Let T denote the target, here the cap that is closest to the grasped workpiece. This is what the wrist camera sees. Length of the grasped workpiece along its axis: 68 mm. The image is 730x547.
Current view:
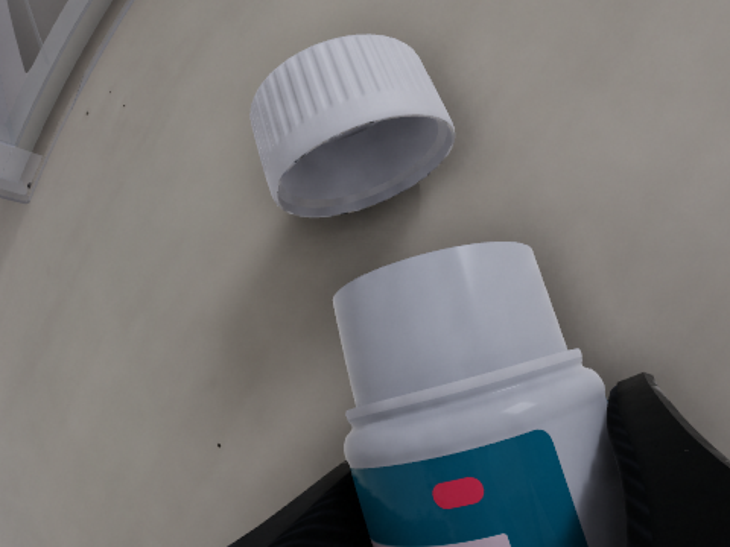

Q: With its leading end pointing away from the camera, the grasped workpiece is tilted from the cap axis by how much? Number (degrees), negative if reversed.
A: 5.0
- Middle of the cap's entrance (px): (367, 171)
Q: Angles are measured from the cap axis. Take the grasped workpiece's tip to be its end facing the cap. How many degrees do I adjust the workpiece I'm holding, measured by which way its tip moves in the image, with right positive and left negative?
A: -9.2°
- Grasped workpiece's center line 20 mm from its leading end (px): (472, 412)
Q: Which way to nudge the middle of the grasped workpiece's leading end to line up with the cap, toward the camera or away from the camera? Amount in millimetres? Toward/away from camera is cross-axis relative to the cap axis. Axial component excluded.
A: 8.7 mm away
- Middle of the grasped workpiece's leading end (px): (434, 283)
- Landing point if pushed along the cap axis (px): (373, 146)
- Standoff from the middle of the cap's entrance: 24.7 mm
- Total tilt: 10.5°
